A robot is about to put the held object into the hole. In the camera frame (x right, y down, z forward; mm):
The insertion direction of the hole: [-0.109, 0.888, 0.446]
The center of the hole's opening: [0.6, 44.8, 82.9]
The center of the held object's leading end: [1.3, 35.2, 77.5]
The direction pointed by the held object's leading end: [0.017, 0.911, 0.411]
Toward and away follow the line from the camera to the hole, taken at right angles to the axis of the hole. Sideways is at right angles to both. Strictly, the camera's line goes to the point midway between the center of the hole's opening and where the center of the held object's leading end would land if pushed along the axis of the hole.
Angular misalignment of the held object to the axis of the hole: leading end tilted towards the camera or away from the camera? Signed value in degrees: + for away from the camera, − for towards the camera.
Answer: -1

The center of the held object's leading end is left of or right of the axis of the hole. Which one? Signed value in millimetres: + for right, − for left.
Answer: -0.4

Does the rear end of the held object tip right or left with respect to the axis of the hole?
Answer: Left

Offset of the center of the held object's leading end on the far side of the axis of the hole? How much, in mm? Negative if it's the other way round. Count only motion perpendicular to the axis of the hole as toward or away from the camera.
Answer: -0.5
